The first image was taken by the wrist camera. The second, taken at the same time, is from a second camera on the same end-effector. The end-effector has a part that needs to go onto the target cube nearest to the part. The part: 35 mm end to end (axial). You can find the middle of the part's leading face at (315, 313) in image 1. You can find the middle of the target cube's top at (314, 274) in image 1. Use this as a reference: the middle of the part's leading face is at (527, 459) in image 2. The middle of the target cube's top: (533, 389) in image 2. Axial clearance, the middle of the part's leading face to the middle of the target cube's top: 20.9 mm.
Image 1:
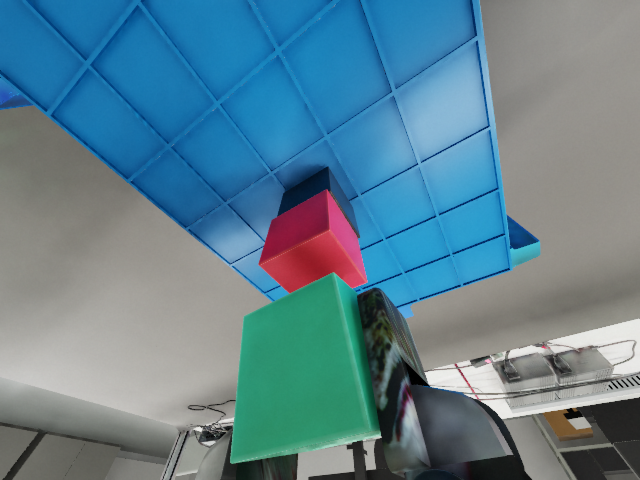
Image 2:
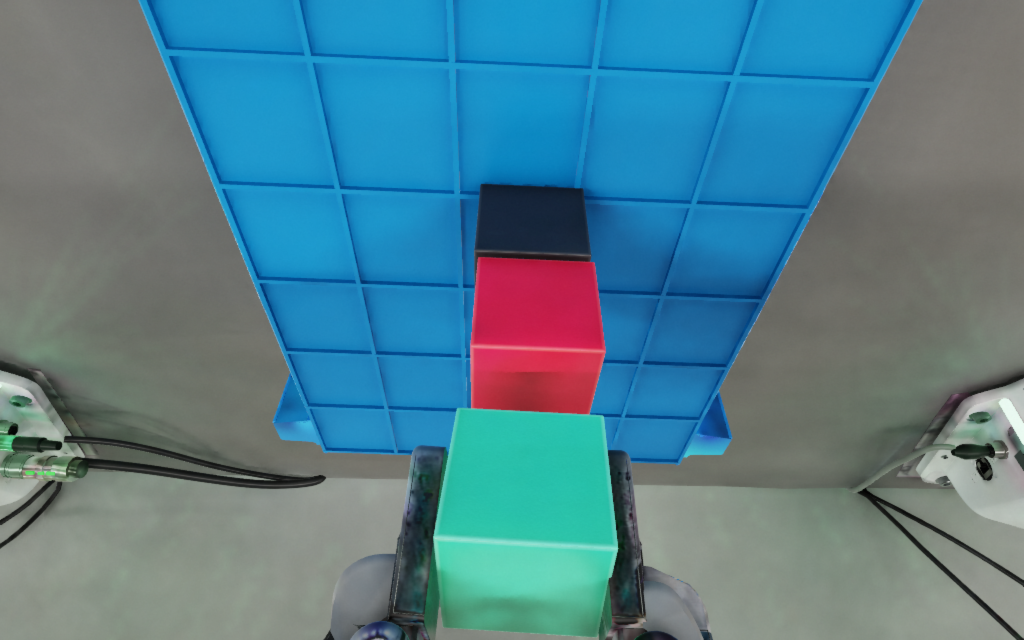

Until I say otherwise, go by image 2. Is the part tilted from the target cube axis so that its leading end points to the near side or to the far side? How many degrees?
far side, 11°
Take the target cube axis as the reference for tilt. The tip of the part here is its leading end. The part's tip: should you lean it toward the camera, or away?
toward
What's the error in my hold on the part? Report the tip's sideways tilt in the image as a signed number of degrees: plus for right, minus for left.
2°
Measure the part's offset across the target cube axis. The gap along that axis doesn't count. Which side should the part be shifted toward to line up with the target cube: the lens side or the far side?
the lens side
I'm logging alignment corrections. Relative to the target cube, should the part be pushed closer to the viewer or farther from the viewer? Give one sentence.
It should be pushed closer to the viewer.
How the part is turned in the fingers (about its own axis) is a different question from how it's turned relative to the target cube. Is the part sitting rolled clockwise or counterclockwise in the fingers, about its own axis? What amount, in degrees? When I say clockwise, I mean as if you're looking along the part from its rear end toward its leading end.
clockwise, 1°
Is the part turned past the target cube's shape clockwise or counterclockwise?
counterclockwise
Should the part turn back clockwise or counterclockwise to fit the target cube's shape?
clockwise
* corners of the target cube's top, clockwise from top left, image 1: (256, 264), (329, 228), (368, 283), (303, 308)
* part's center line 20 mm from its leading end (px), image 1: (324, 376)
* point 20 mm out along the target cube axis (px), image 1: (314, 314)
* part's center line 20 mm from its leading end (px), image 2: (524, 528)
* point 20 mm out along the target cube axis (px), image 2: (534, 453)
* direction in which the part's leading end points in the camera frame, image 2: [0.05, -0.59, 0.81]
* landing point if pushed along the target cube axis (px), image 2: (527, 391)
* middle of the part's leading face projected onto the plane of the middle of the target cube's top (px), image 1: (316, 270)
